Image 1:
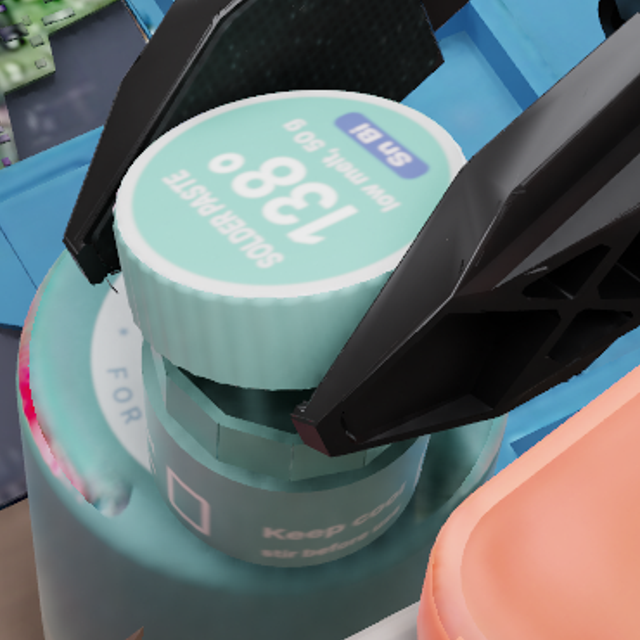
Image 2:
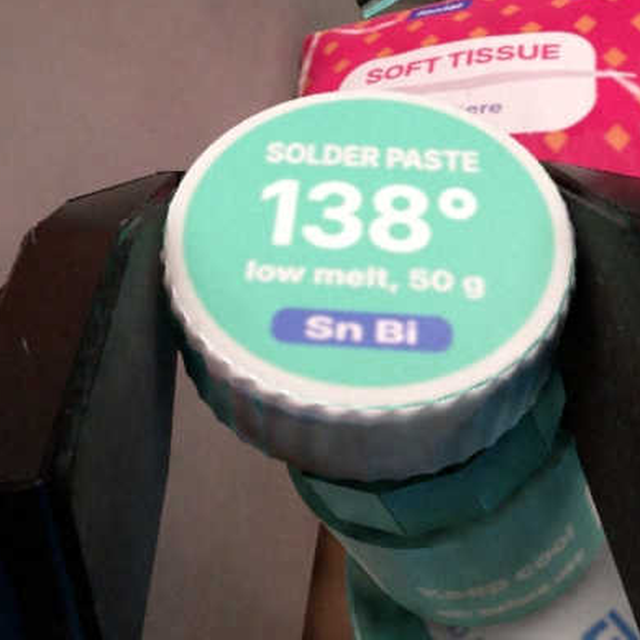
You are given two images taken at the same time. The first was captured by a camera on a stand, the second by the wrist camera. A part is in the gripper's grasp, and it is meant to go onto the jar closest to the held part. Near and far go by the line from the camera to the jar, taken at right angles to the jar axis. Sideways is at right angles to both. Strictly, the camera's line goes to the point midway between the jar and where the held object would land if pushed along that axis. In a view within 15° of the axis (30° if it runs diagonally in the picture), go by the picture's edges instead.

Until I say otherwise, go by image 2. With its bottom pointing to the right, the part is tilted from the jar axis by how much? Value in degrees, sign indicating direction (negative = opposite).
-18

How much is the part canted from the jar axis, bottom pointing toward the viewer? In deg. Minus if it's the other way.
-13
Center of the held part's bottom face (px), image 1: [304, 278]
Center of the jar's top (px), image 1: [297, 316]
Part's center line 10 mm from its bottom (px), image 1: [293, 203]
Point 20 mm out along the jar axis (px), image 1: [306, 217]
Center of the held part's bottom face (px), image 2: [365, 302]
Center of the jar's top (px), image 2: [397, 349]
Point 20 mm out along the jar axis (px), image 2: [325, 225]
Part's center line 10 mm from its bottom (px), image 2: [367, 239]
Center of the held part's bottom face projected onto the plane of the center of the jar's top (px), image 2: [394, 351]
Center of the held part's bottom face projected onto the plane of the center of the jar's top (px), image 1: [300, 318]
